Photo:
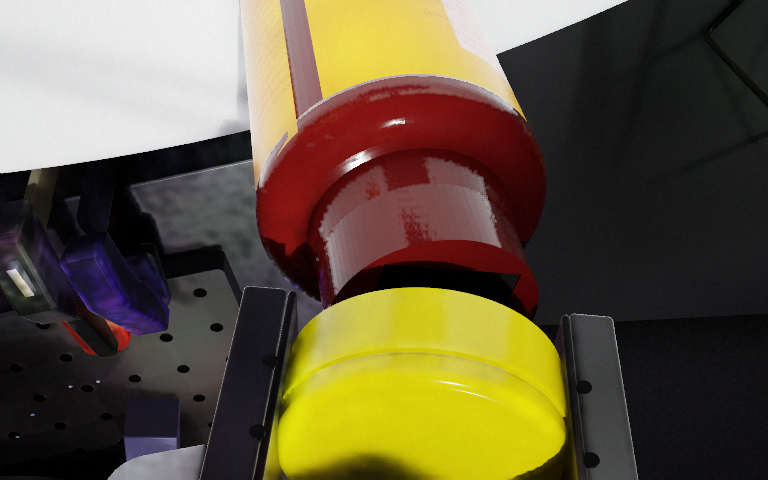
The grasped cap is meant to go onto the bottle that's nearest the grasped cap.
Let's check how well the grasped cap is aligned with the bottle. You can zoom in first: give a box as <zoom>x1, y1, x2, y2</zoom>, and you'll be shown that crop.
<zoom>210, 30, 660, 480</zoom>
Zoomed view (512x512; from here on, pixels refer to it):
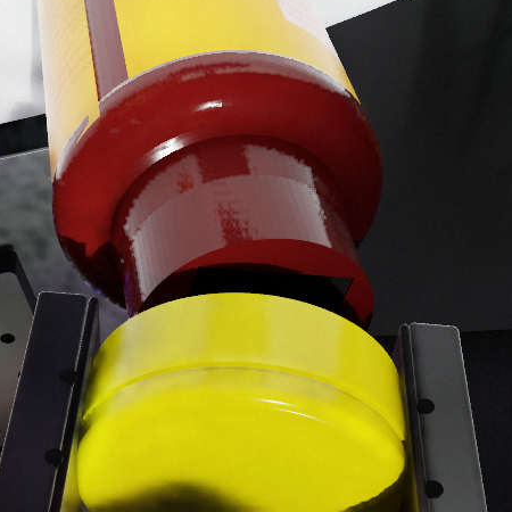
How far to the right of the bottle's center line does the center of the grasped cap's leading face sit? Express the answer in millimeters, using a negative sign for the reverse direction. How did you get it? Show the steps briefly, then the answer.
Leading end at [243, 395], bottle at [253, 328]
Gap along the axis ≈ 8.0 mm
Pushed straight on, it lands at [232, 348]
Its miss has a component of 25.6 px to the left
Scale that way ≈ 7.51 px/mm
Offset = 25.6 / 7.51 = 3.4 mm
So: -3.4
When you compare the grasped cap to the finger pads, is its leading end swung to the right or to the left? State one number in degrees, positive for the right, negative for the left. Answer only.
0
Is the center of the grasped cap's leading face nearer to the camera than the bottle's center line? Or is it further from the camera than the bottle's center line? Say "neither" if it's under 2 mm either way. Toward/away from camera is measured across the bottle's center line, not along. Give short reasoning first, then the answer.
Leading end at [243, 395], bottle at [253, 328]
Gap along the axis ≈ 8.0 mm
Pushed straight on, it lands at [232, 348]
Its miss has a component of 14.0 px further from the camera
Scale that way ≈ 4.79 px/mm
Offset = 14.0 / 4.79 = 2.9 mm
So: Further
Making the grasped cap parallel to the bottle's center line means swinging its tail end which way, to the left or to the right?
Right
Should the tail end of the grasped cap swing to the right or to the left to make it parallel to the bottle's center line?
Right
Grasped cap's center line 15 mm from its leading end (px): [238, 500]
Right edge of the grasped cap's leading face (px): [401, 387]
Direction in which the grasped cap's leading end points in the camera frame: [0.08, -0.71, 0.70]
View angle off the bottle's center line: 50 deg
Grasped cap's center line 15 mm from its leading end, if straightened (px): [268, 497]
